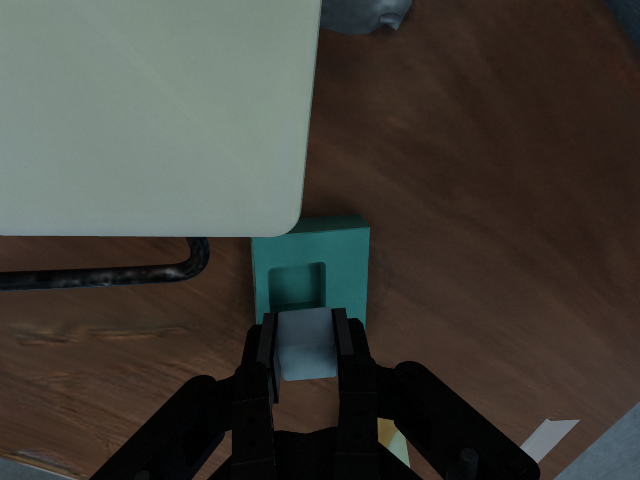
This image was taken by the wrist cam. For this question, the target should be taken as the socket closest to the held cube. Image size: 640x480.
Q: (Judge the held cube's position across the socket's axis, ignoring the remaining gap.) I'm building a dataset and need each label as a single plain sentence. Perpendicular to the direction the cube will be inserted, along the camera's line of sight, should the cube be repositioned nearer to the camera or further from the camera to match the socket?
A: It should be repositioned nearer to the camera.

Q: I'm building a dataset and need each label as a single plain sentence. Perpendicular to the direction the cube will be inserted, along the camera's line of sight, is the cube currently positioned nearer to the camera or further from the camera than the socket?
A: It is positioned further from the camera.

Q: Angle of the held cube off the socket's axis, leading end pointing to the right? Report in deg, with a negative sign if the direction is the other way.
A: 12

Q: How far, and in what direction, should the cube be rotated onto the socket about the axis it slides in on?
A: 5 degrees clockwise

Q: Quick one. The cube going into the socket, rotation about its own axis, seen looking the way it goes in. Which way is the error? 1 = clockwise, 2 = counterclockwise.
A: 2

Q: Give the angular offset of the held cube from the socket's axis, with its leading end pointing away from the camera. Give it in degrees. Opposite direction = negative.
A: -13

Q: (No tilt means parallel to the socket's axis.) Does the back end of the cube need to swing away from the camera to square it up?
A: No
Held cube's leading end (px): [305, 325]
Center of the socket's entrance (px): [297, 291]
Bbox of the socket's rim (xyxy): [267, 261, 325, 319]
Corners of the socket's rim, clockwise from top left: [267, 267], [325, 261], [325, 313], [270, 319]
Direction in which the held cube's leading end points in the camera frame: [-0.05, -0.64, 0.76]
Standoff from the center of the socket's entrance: 2.69 cm
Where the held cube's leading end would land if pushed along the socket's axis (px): [296, 296]
